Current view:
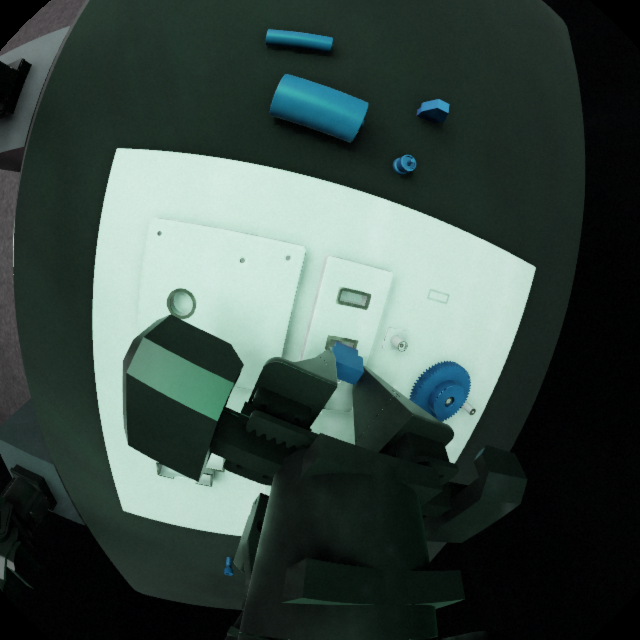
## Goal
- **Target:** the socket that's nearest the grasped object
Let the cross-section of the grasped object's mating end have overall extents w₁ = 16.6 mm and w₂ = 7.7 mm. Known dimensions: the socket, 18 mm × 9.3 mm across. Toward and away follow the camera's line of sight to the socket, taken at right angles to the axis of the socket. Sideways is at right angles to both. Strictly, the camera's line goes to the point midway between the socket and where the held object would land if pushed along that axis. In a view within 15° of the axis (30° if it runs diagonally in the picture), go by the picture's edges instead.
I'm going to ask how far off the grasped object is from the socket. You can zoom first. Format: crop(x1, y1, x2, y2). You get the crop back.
crop(270, 300, 370, 400)
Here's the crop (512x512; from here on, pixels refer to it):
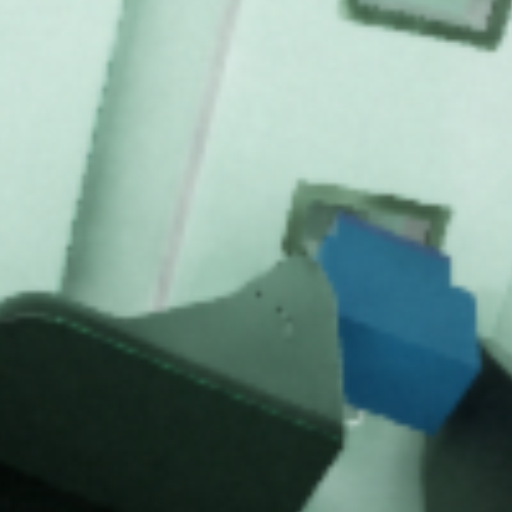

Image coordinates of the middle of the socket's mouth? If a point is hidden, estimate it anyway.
x=362, y=243

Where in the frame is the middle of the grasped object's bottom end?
x=383, y=255

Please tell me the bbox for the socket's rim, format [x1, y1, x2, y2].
[301, 202, 429, 279]

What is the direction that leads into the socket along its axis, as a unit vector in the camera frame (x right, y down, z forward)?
[-0.16, -0.28, 0.95]

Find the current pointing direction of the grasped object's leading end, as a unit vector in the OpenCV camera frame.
[0.09, -0.44, 0.89]

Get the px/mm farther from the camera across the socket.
6.3

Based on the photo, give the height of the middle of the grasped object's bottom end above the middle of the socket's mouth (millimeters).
12.1

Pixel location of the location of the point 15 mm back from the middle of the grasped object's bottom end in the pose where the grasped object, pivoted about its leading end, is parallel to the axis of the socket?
x=411, y=300

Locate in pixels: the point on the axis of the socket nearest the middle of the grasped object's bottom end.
x=382, y=276

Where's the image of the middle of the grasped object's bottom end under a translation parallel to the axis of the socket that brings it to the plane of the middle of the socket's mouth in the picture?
x=363, y=223

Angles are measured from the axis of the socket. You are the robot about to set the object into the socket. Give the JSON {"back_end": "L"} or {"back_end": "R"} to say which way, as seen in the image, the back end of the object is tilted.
{"back_end": "L"}

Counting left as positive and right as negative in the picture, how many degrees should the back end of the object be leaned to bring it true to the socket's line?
-17.1°

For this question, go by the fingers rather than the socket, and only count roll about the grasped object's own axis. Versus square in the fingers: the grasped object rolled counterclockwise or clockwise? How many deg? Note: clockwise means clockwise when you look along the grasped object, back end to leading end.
2.8° counterclockwise

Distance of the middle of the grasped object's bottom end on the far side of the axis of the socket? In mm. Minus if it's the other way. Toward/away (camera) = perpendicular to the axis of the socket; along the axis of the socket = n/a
-2.5

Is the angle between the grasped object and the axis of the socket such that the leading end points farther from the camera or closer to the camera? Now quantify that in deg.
1.4° closer

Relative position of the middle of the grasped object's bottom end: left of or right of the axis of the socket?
Right

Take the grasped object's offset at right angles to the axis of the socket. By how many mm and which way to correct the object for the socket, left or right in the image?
1.6 mm left

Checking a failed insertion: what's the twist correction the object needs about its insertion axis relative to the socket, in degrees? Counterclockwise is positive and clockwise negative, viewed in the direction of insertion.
6.1°

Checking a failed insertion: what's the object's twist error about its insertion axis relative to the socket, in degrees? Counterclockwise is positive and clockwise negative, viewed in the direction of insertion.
-6.1°
